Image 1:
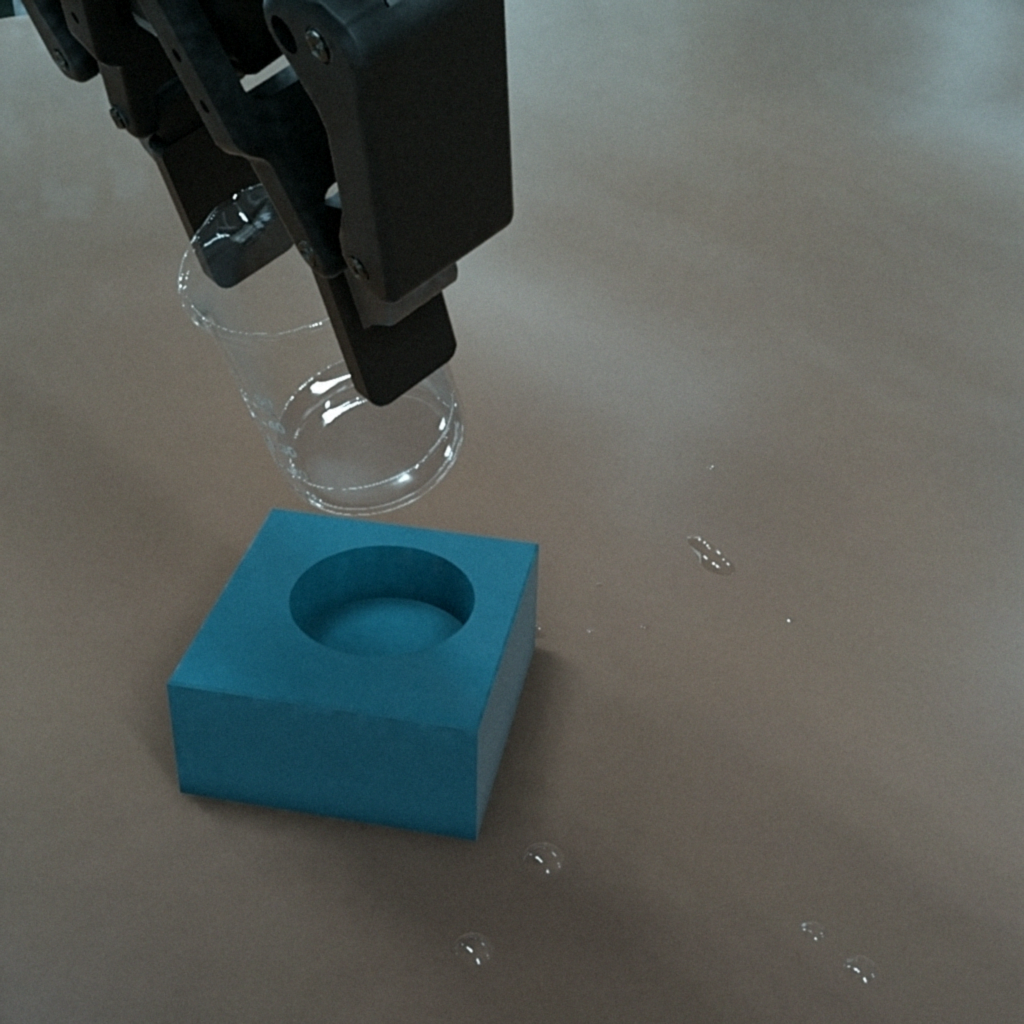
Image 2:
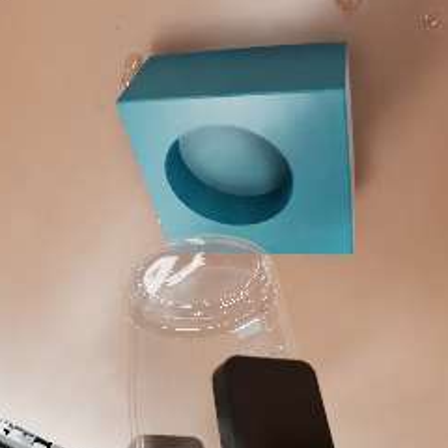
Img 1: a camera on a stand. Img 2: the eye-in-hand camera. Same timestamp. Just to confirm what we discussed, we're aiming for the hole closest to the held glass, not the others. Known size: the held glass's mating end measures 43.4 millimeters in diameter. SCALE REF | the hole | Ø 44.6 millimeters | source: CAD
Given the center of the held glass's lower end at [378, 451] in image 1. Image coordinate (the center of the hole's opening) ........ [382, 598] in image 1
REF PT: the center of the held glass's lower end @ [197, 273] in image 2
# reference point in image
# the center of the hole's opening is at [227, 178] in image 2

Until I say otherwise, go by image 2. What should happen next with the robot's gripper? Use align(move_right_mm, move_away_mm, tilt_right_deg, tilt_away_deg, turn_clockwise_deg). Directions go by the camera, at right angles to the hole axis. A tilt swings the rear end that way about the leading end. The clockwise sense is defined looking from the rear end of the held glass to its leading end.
align(0.0, 0.0, -22, -1, 0)
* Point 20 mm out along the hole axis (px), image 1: [380, 529]
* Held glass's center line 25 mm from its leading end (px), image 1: [346, 375]
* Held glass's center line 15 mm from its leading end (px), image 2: [204, 319]
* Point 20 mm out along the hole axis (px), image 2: [214, 220]
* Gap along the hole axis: 4.13 cm
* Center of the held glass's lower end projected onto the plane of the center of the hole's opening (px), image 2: [227, 178]
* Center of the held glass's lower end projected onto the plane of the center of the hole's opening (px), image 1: [382, 598]
